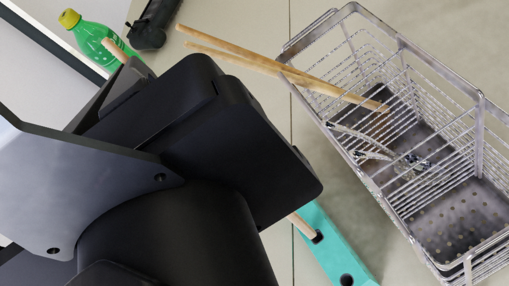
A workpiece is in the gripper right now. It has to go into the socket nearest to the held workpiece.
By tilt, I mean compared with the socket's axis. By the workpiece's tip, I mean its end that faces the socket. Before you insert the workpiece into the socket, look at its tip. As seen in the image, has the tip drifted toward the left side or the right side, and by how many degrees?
The right side, 4 degrees

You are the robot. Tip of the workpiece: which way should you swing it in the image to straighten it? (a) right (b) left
b

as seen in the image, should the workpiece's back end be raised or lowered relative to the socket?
it should be lowered.

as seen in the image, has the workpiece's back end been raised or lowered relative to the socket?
it's been raised.

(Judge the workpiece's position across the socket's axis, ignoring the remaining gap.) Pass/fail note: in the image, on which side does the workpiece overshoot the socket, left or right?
Left

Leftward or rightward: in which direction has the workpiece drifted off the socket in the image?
Leftward

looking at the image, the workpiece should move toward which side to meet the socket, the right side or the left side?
the right side

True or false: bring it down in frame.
True
